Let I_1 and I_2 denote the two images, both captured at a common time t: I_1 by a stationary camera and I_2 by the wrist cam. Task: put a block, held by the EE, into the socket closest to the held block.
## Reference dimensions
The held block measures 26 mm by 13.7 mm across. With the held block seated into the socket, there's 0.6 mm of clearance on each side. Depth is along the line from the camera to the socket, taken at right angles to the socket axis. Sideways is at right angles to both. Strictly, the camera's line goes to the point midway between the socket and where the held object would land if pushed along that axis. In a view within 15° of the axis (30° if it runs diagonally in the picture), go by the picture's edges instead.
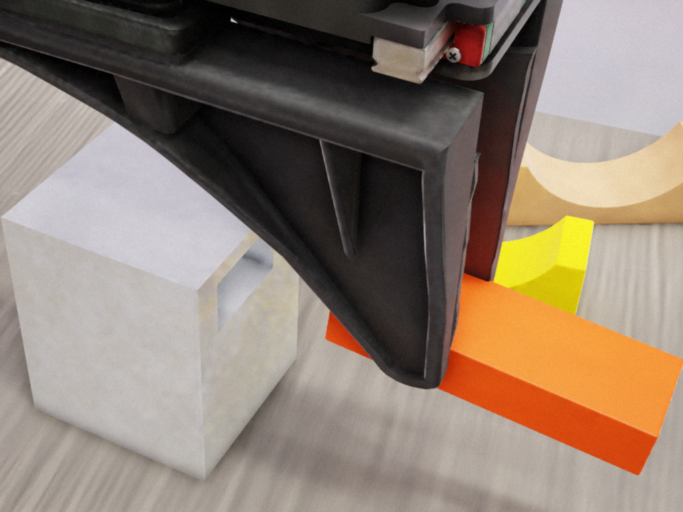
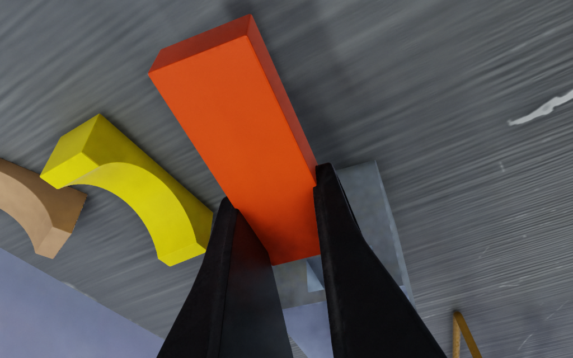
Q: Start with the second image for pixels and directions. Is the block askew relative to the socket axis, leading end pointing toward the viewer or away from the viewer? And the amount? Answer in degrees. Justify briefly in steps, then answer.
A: If it were straight, the block would be seen about 39° from end-on
It's seen about 45° from end-on
Its back end leans 45 - 39 = 6° away from the viewer, so its leading end points toward the viewer
Answer: 6 degrees toward
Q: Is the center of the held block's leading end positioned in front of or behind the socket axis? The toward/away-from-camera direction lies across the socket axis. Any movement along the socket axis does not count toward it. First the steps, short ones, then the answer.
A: The second image: leading end at (307, 242), socket at (340, 268)
The first image: leading end at (351, 285), socket at (246, 275)
Let g be the gap along the axis, d the offset away from the second image's camera, and s the offset to the right in the second image
s ≈ -6.0 mm
In the second image it looks 12.7 mm out along the axis: 0.57 g + 0.82 d + 0.03 s = 12.7
In the first image it looks 23.9 mm out along the axis: 0.93 g + 0.34 d - 0.16 s = 23.9
Solving: g = 25.4 mm, d = -1.9 mm
Answer: In front
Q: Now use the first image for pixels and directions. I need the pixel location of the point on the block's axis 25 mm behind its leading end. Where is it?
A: (448, 326)
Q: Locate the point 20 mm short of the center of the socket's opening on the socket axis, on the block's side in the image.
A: (320, 302)
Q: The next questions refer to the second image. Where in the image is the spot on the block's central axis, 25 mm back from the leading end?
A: (280, 191)
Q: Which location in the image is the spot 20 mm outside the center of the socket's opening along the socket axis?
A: (325, 239)
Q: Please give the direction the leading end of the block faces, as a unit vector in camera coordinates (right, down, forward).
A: [0.37, 0.71, 0.60]
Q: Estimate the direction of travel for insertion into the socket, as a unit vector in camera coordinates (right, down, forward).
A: [0.35, 0.65, 0.67]
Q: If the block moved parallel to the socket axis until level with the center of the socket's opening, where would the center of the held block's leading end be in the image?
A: (328, 279)
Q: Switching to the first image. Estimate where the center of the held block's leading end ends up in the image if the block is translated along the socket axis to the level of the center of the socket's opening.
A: (256, 252)
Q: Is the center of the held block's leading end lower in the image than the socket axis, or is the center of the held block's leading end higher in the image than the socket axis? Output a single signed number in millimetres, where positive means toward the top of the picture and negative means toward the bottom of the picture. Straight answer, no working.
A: 6.2
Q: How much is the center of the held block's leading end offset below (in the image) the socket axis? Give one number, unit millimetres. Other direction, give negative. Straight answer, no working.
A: -6.2
